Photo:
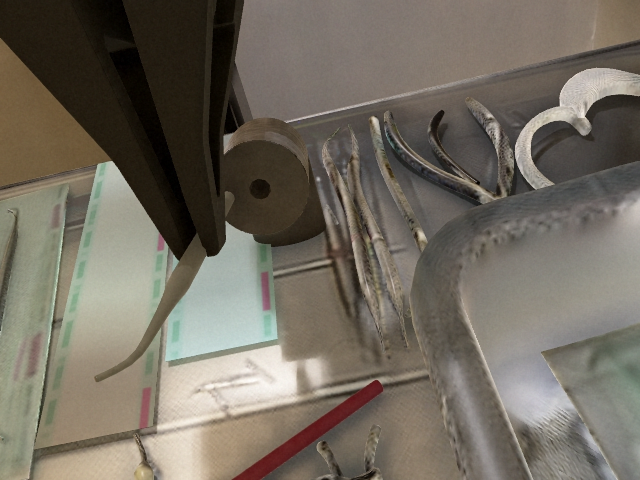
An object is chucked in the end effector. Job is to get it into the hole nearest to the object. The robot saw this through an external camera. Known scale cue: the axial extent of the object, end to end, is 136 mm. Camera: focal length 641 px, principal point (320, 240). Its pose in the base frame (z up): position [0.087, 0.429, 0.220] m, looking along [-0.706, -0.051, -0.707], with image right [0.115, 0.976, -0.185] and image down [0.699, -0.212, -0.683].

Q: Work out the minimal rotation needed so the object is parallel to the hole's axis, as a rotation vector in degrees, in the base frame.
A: [0, 4, 0]
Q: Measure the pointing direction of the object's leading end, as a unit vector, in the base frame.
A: [-0.87, 0.00, -0.49]
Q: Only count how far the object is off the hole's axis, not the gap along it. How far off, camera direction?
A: 6.4 mm too far from the camera.
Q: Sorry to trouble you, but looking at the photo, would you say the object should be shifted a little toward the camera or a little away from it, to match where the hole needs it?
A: toward
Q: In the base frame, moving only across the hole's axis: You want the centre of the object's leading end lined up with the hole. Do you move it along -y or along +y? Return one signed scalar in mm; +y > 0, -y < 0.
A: +12.1
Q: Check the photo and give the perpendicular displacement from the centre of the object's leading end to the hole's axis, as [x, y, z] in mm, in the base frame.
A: [0.0, 12.1, 0.1]
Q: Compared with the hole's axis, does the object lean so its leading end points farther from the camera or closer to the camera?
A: farther
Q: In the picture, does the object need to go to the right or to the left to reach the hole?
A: It needs to go to the right.
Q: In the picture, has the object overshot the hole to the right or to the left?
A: It has overshot to the left.
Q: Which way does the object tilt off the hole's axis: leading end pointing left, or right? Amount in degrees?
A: right, 2°
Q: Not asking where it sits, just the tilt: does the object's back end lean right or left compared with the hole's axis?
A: left
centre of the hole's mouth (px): (260, 189)
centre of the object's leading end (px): (227, 197)
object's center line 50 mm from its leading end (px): (206, 234)
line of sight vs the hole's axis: 16°
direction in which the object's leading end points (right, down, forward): [-0.02, -0.28, 0.96]
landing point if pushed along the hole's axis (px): (228, 196)
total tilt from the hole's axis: 4°
